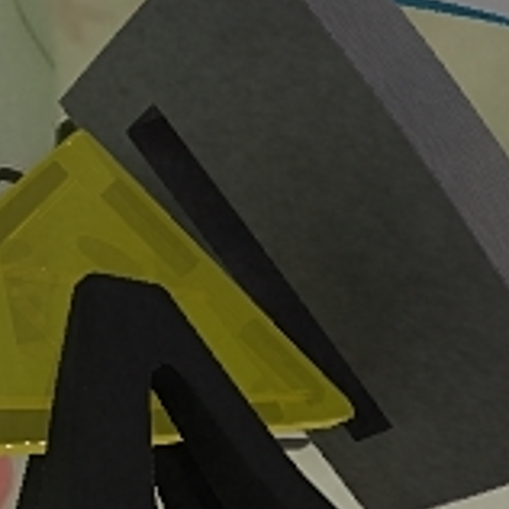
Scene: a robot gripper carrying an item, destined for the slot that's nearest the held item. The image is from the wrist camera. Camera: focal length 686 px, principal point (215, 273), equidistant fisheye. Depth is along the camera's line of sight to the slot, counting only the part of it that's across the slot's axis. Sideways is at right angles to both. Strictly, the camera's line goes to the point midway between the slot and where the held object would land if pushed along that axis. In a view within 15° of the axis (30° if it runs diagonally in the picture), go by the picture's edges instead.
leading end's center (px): (218, 283)
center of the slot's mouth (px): (260, 280)
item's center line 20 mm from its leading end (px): (182, 356)
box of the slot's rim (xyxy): [124, 102, 393, 442]
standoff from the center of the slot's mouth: 9.3 mm
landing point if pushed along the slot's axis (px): (242, 262)
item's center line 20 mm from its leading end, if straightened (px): (155, 338)
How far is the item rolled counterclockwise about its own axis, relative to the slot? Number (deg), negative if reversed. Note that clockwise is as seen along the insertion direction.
-1
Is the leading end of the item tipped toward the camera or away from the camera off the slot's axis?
away
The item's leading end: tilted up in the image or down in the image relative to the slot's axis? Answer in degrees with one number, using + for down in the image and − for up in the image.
-14
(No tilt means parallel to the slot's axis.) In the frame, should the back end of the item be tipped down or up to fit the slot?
up
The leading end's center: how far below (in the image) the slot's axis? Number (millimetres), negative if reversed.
-4.6
